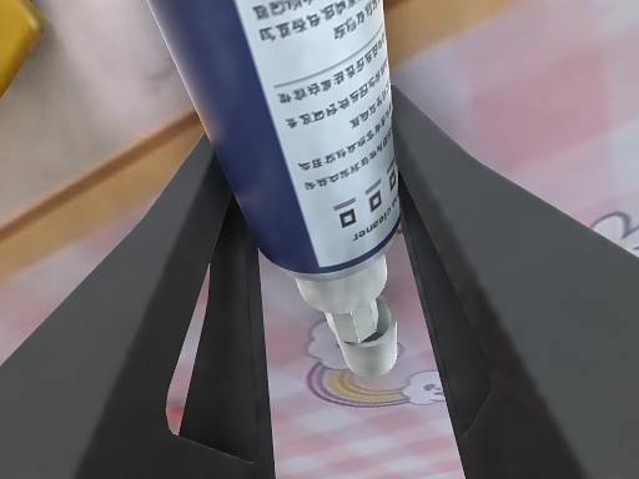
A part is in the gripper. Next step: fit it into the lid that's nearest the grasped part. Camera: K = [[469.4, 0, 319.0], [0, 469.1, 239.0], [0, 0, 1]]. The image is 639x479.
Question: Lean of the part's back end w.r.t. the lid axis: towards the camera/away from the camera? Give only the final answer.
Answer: Away
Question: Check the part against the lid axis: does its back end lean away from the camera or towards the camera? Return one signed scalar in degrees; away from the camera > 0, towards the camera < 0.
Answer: 2
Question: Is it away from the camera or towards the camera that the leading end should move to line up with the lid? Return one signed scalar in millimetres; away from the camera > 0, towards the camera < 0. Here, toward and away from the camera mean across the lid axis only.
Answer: 2.0
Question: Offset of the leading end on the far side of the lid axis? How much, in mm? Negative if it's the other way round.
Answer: -2.0
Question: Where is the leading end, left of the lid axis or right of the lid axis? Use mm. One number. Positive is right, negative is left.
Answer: -2.9
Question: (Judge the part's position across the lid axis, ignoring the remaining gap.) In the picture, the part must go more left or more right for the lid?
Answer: More right
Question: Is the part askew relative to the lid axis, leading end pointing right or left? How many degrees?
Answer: Right, 1°
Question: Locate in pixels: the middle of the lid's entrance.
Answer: [363, 318]
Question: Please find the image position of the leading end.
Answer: [354, 321]
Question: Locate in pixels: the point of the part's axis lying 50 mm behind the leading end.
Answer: [319, 189]
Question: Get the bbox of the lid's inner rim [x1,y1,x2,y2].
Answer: [337, 295, 391, 342]
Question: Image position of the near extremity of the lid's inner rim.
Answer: [369, 342]
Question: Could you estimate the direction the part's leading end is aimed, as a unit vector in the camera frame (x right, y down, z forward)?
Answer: [0.19, 0.65, 0.73]
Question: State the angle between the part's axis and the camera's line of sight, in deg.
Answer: 32°
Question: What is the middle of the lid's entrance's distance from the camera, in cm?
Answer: 13.6 cm
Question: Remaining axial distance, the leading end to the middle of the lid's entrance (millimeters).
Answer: 2.9 mm
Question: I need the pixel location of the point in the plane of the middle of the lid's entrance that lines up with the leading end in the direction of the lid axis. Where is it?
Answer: [355, 326]
